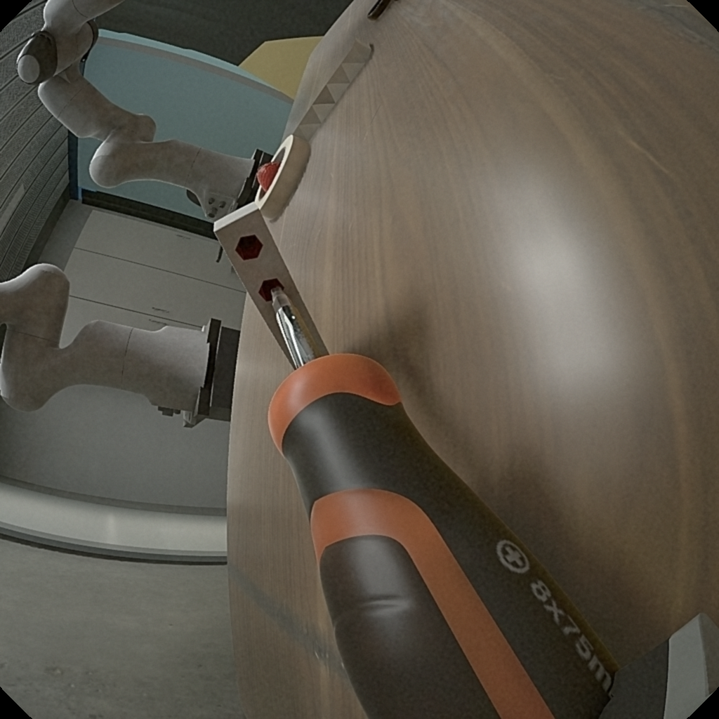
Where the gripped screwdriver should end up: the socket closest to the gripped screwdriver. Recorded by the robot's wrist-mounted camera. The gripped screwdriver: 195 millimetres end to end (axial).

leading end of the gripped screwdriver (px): [275, 289]
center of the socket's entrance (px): [271, 290]
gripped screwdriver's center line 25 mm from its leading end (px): [287, 315]
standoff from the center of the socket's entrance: 1.7 mm
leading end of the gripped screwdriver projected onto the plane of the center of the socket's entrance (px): [274, 287]
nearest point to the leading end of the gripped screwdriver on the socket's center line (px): [272, 291]

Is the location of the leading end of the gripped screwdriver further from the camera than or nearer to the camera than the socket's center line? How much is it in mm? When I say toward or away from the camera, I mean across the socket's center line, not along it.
0.3 mm nearer

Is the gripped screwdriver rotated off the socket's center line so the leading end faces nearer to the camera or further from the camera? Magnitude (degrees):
1° nearer
